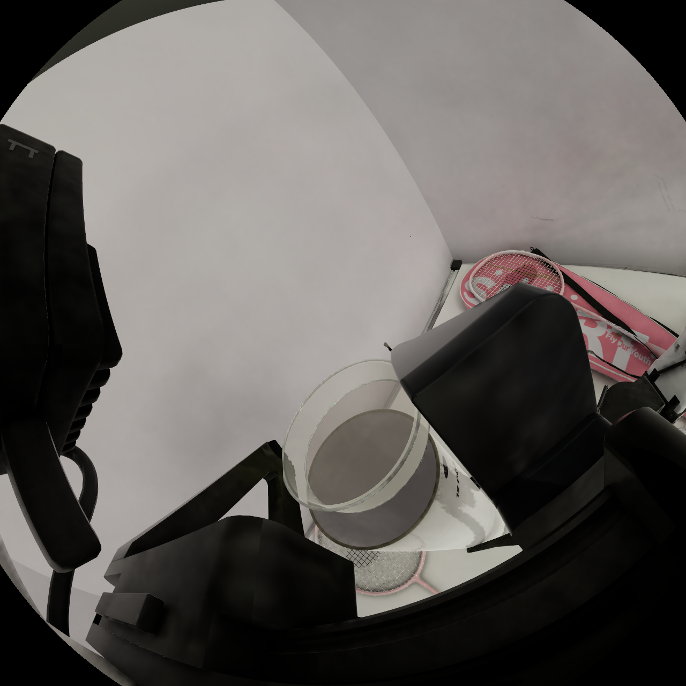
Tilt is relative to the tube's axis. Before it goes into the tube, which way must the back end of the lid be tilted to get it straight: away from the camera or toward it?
The back end must be tilted 6° toward the camera.
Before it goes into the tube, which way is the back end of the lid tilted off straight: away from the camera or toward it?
The back end is tilted 6° away from the camera.
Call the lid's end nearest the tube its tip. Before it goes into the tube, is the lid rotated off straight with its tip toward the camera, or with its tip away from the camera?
It's rotated with its tip toward the camera.
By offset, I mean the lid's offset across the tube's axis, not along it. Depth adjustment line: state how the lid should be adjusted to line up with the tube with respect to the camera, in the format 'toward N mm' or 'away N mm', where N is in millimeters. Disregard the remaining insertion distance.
toward 4 mm
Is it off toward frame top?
Yes
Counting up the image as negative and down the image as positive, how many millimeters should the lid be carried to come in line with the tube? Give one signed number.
+11 mm
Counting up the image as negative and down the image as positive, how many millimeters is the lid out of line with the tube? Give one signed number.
-11 mm
